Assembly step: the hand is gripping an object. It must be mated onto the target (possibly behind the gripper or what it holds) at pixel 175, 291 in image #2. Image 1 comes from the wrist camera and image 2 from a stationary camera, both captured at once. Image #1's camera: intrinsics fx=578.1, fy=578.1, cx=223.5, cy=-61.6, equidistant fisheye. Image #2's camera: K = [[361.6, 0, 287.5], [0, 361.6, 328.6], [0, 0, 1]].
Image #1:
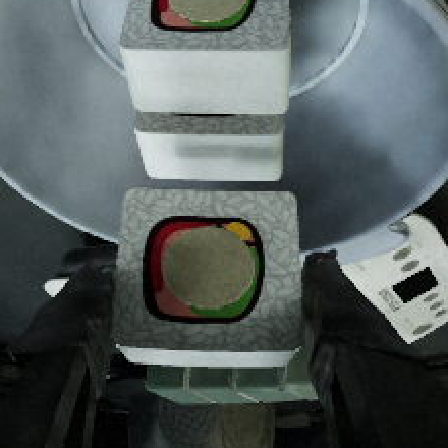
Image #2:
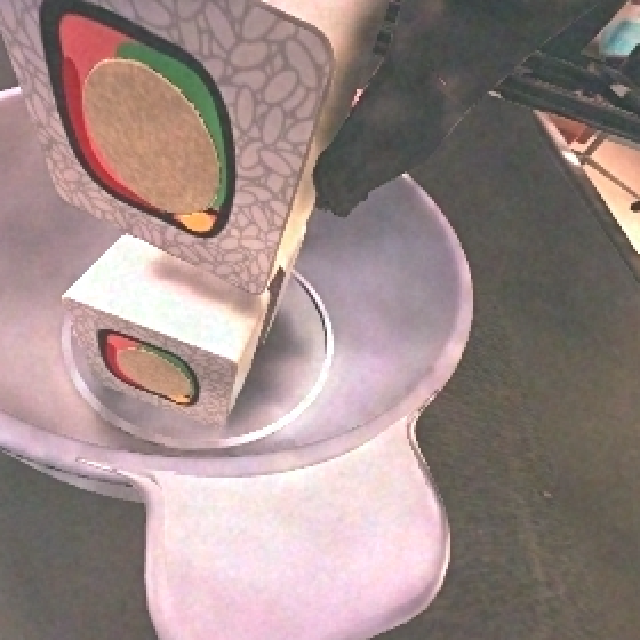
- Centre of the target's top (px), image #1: (211, 159)
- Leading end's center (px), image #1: (210, 129)
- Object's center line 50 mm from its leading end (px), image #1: (204, 338)
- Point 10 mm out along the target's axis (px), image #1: (208, 191)
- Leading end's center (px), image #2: (212, 242)
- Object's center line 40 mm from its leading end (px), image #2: (230, 44)
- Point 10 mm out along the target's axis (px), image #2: (175, 255)
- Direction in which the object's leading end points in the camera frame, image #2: [-0.24, 0.50, 0.83]
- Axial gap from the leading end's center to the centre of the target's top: 2 mm
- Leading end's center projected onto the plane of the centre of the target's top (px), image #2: (211, 249)
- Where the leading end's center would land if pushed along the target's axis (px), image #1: (211, 122)
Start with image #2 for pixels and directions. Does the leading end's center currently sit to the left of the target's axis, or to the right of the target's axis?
Right
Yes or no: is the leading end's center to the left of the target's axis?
No
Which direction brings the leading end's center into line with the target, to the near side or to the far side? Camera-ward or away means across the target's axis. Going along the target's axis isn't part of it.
Near side
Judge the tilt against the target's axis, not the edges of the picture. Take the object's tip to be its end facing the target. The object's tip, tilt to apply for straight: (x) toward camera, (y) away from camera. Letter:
x
